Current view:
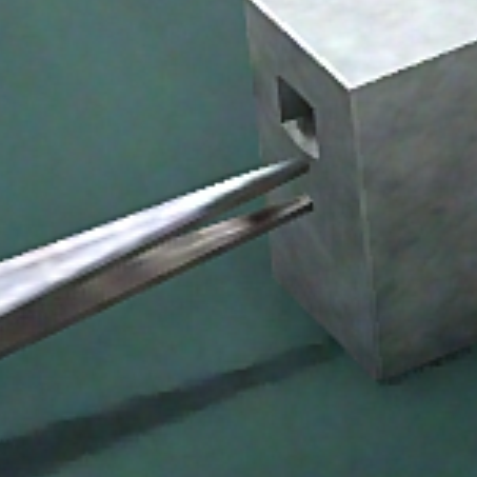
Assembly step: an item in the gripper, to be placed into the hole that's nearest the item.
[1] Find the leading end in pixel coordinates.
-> (308, 182)

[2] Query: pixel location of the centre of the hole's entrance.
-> (297, 118)

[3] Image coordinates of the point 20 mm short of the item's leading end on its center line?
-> (146, 250)

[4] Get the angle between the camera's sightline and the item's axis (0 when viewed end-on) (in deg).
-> 75

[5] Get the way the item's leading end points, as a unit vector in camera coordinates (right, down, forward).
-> [0.90, -0.37, 0.22]

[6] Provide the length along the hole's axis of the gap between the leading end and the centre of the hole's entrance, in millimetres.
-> 2.4

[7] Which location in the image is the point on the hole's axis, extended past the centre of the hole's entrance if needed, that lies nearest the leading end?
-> (279, 125)

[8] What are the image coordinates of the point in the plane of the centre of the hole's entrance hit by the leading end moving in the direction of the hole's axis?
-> (327, 175)

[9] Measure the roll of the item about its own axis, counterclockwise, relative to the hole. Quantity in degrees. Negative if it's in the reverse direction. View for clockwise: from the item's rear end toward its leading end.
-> -6

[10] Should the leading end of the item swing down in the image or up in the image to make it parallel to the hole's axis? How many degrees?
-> 1° down

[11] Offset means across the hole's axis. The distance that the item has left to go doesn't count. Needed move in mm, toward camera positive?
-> -2.0 mm

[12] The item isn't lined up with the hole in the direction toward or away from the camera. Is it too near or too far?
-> Too near
